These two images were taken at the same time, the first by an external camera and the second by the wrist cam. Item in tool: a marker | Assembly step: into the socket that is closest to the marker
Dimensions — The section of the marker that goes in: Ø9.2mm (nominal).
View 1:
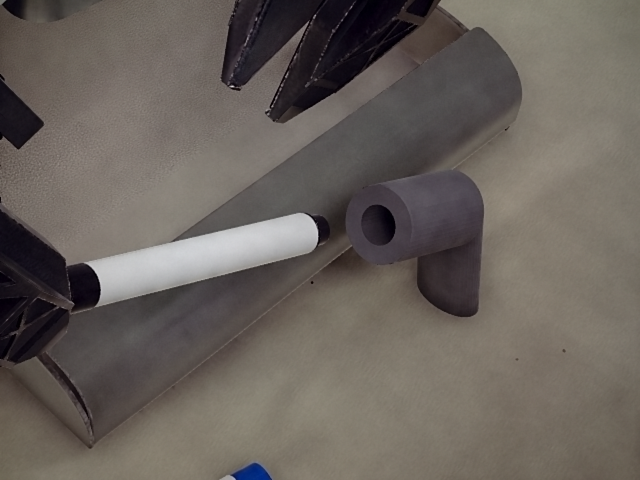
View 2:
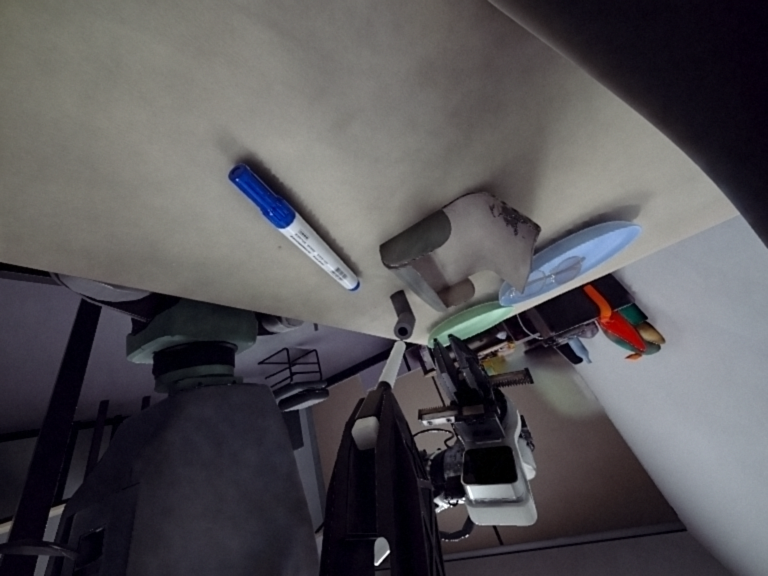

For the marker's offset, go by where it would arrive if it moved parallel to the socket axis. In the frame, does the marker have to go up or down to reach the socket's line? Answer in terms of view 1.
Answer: It has to go down in the frame.
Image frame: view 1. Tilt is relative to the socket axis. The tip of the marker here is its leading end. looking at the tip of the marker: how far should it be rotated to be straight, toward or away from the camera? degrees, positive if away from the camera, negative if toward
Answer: +6°
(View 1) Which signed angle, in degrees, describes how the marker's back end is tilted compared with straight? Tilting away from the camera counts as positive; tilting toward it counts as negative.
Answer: +6°
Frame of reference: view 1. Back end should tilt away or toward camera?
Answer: toward
